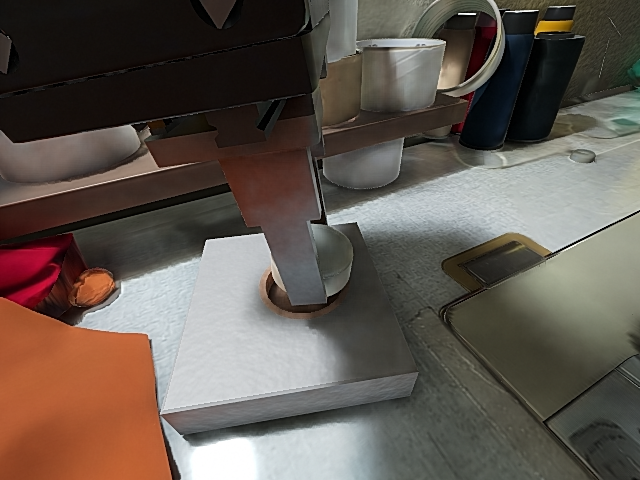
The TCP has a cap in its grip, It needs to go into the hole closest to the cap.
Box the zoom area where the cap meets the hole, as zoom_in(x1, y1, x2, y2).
zoom_in(240, 190, 400, 350)
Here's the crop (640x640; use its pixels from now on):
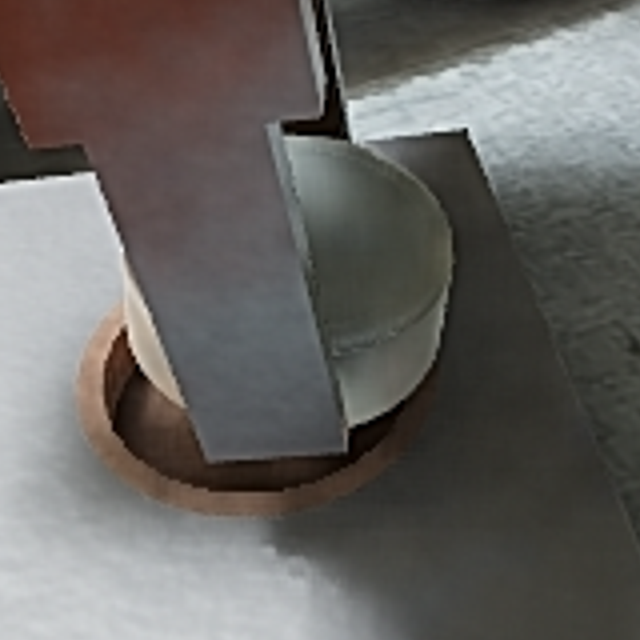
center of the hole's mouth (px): (257, 364)
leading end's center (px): (284, 317)
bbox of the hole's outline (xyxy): [102, 260, 411, 493]
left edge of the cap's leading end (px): (126, 322)
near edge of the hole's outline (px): (268, 492)
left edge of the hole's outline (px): (102, 381)
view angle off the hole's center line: 43°
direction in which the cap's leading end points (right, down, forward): [-0.06, 0.77, 0.63]
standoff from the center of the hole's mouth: 9.2 mm
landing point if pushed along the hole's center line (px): (288, 364)

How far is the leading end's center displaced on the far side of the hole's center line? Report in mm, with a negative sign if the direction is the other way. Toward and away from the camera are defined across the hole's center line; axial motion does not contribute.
-0.6

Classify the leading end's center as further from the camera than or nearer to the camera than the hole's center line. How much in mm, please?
nearer, 0.6 mm

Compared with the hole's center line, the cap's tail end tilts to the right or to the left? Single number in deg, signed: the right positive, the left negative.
6

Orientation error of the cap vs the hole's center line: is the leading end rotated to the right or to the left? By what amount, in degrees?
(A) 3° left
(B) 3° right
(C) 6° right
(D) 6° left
D

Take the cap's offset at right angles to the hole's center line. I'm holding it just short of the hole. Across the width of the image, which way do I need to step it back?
To the left.
